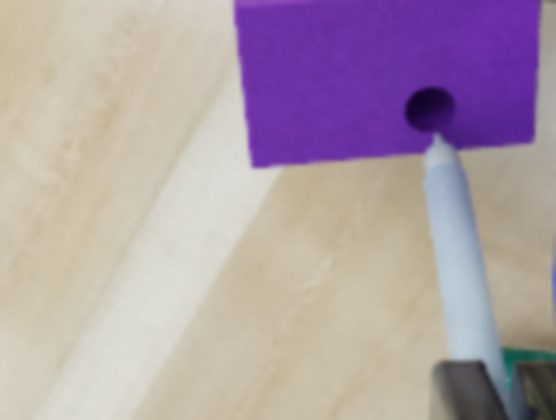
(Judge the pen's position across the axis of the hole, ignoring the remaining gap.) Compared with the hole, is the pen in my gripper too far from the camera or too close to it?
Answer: It's too far from the camera.
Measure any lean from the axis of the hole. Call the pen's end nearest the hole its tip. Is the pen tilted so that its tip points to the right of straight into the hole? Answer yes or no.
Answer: yes
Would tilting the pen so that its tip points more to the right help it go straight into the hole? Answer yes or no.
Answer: no
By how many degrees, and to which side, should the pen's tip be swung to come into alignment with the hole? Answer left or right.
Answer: 4 degrees, left
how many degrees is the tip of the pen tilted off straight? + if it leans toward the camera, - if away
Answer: +5°
